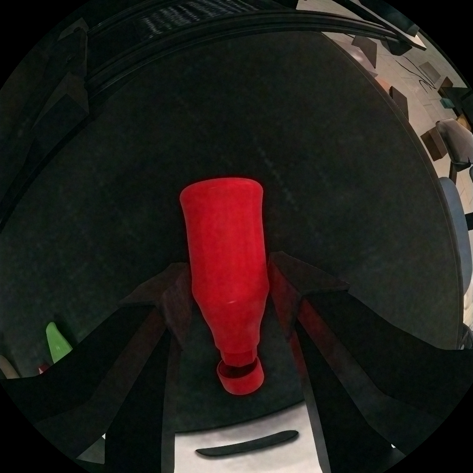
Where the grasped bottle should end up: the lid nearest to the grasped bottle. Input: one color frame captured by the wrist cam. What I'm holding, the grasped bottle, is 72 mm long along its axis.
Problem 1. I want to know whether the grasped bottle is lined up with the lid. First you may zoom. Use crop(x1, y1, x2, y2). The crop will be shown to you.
crop(120, 210, 310, 400)
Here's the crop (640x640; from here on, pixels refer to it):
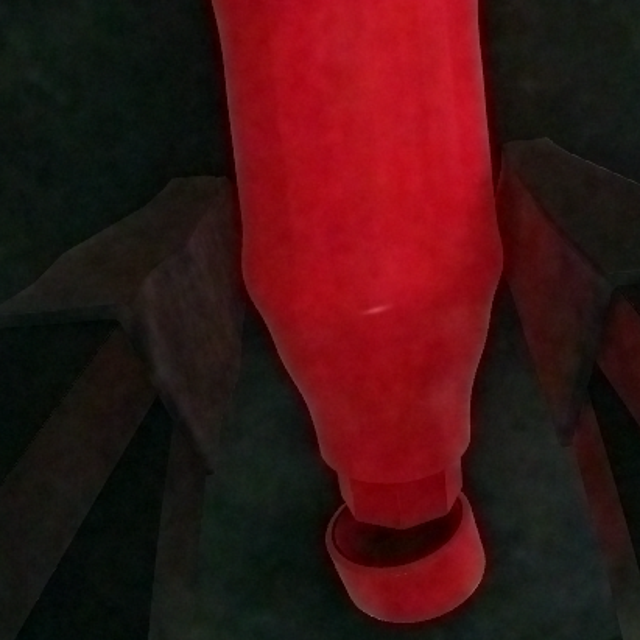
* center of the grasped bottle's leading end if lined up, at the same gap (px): (386, 494)
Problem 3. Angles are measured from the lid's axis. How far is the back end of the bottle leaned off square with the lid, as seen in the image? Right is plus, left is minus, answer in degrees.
9°
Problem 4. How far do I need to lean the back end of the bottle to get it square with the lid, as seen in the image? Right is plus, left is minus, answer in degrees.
-9°
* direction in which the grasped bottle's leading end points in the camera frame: [0.10, 0.99, 0.06]
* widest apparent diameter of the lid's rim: 127 px
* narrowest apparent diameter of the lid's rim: 78 px
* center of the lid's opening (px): (396, 520)
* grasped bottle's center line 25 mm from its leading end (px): (381, 328)
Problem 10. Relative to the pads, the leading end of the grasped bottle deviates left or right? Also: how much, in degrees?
1° left
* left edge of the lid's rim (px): (334, 538)
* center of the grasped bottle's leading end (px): (401, 491)
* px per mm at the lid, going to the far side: 4.5
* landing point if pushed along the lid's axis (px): (411, 518)
